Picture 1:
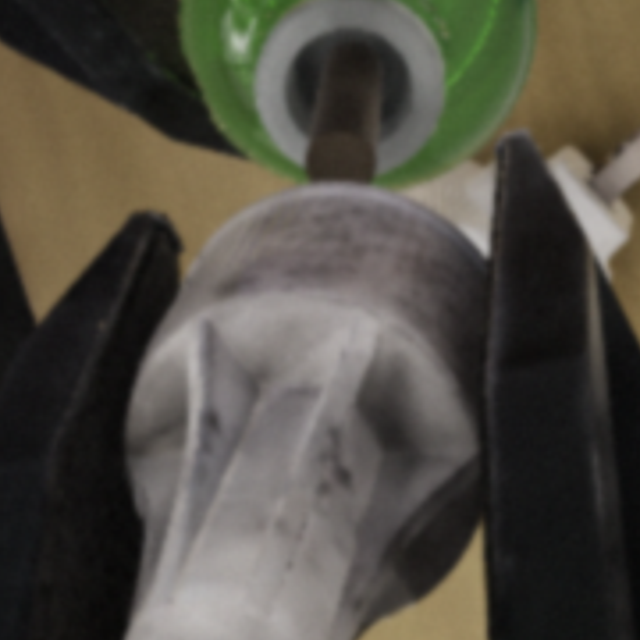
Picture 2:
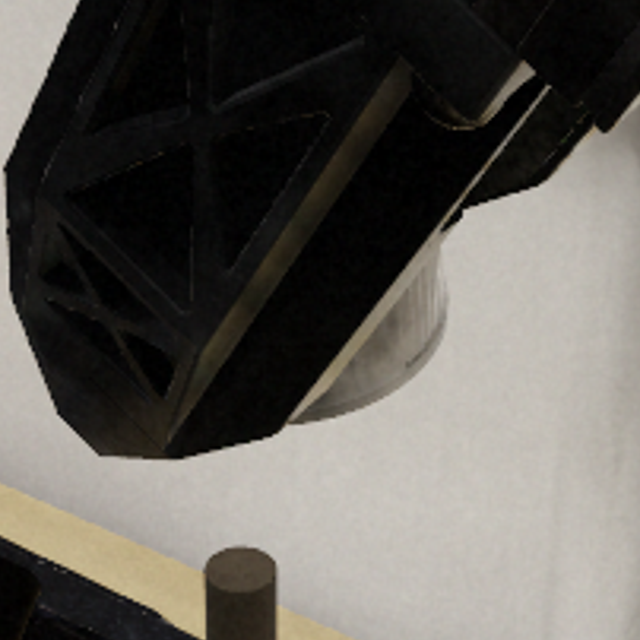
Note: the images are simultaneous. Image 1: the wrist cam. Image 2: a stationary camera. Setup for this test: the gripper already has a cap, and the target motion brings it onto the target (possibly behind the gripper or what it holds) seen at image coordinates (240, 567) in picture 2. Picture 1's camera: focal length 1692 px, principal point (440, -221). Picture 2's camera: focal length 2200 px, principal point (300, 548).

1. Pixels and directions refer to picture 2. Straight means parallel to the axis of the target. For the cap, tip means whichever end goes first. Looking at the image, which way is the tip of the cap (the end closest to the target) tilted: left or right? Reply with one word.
right
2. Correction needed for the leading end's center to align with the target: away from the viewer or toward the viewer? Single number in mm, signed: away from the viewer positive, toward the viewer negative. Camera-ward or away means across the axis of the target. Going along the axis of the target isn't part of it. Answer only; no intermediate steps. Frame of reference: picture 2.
2.5
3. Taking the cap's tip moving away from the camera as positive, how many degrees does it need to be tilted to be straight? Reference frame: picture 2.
-6.6°
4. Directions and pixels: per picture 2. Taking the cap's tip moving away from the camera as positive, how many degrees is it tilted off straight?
6.6°
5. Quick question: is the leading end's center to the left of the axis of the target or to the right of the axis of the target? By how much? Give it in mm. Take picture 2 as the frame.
Right, 4.0 mm
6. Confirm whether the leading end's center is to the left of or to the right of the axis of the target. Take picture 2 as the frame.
Right
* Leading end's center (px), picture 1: (346, 346)
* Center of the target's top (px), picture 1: (340, 165)
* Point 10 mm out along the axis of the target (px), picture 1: (336, 204)
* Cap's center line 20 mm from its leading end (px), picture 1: (293, 487)
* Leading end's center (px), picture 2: (284, 318)
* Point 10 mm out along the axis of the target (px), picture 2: (240, 481)
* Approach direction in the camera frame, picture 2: [-0.01, 0.79, 0.62]
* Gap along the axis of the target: 29.2 mm
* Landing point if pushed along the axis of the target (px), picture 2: (283, 583)
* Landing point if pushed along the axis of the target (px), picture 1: (356, 209)
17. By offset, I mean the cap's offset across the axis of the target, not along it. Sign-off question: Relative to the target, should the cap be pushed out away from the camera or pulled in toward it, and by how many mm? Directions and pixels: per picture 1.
In toward the camera, 4.3 mm
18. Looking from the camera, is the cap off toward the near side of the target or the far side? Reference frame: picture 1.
Far side
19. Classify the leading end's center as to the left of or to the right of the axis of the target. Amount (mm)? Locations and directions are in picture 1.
Right, 2.0 mm
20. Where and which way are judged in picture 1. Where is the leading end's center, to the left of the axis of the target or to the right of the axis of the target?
Right
